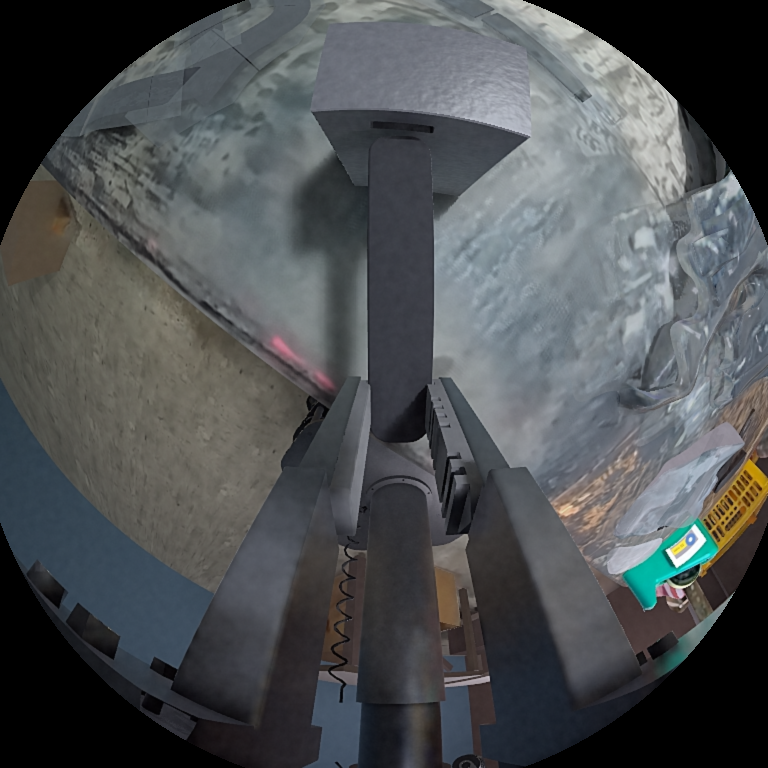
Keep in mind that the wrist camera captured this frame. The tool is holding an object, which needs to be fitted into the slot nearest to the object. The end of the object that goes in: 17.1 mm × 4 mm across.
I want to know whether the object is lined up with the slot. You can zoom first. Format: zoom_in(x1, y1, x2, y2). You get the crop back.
zoom_in(230, 70, 500, 340)
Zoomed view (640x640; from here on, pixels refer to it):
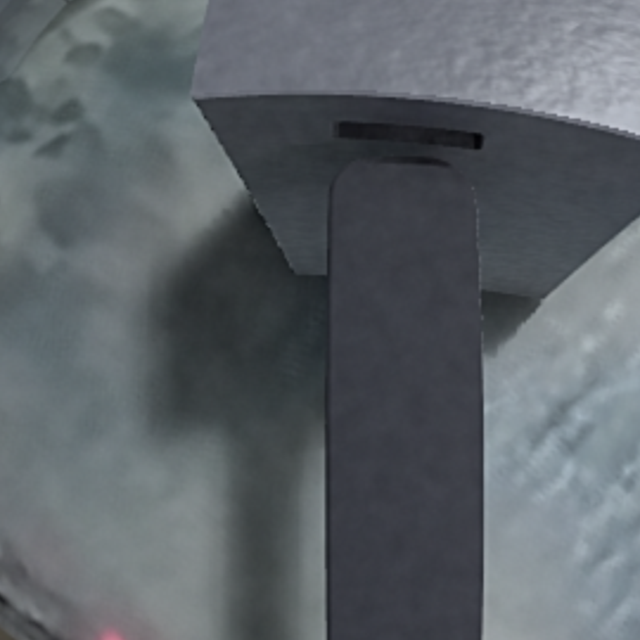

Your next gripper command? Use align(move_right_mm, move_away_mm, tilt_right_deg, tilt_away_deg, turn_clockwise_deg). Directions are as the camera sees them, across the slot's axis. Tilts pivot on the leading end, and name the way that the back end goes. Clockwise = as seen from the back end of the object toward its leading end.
align(0.3, -1.9, -5, 11, -1)

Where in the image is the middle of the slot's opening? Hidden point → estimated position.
(406, 133)

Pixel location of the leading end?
(401, 162)

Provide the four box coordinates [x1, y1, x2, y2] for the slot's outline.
[328, 121, 486, 150]

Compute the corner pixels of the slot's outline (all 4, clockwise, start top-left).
(328, 121), (486, 134), (481, 150), (331, 138)

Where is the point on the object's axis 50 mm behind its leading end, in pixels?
(403, 554)

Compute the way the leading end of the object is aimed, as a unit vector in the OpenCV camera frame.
[0.00, -0.97, -0.25]

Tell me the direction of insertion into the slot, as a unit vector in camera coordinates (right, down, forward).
[0.08, -0.90, -0.43]

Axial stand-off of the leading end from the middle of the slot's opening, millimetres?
3.4 mm

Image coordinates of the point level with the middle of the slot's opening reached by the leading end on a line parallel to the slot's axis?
(403, 140)

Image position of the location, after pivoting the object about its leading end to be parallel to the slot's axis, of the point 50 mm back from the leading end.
(366, 548)

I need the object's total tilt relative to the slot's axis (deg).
11.9°
